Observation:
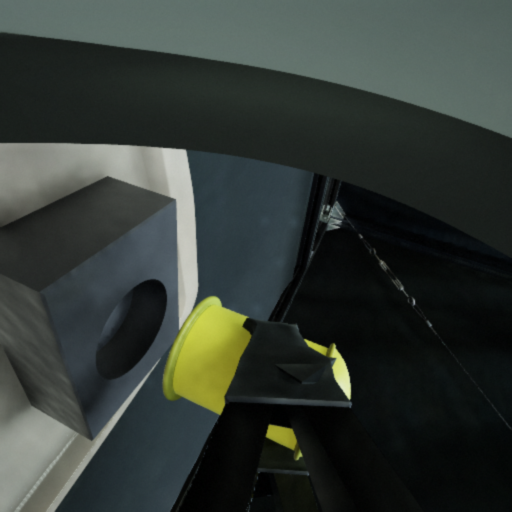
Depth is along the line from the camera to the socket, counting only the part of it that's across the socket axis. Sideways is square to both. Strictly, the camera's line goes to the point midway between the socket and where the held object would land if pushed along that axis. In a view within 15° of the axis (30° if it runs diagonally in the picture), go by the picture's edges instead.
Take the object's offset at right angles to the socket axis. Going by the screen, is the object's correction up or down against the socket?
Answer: The correction is down on the screen.
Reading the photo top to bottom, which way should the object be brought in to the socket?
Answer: Toward the bottom
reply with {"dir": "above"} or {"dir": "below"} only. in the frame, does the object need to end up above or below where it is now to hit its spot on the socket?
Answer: {"dir": "below"}
